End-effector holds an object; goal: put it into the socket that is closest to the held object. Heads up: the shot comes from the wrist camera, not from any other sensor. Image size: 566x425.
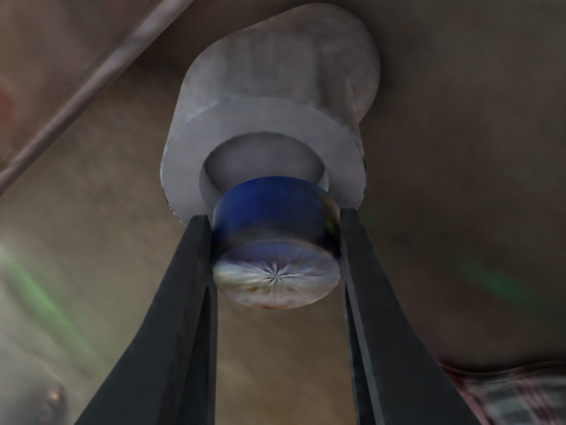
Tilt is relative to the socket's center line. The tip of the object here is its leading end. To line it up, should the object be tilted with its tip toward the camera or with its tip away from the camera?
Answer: Tilt it 8° with its tip away from the camera.
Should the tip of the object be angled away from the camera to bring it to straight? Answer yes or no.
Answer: yes
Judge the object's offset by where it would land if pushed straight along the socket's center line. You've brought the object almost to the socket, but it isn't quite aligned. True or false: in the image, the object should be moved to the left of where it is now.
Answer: True
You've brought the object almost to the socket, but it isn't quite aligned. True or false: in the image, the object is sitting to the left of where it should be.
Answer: False
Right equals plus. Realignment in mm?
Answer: -3 mm
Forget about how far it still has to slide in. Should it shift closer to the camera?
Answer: Yes
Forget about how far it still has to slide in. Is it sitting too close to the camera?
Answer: No
